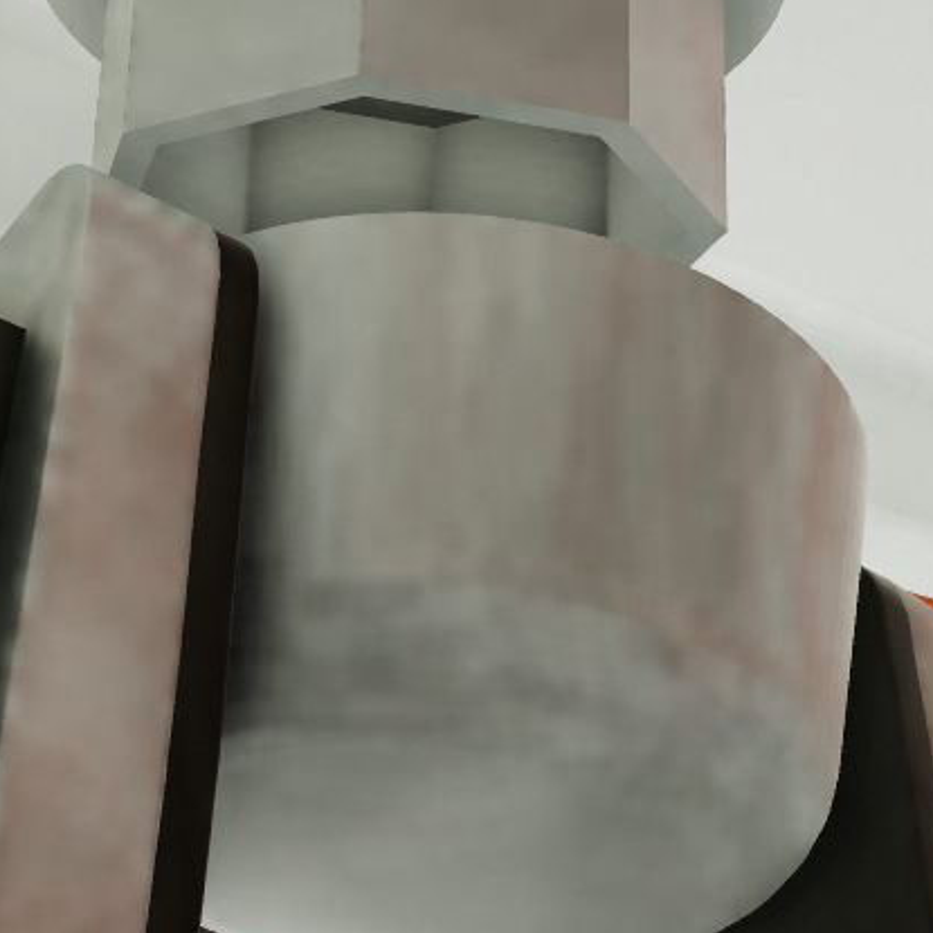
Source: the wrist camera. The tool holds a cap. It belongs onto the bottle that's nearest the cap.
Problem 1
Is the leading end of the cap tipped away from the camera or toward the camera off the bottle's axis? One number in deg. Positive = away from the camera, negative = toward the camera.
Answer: 15

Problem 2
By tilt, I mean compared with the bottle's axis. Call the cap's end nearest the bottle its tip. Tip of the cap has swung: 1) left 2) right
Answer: 2
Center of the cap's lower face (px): (451, 482)
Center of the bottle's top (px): (399, 236)
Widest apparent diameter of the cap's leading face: 825 px
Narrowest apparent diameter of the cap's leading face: 460 px
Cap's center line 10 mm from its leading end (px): (432, 708)
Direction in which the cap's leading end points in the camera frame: [0.09, -0.82, 0.56]
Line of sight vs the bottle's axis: 65 degrees
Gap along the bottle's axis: 10.5 mm
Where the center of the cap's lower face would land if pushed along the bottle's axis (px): (458, 239)
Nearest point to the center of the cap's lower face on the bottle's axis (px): (389, 479)
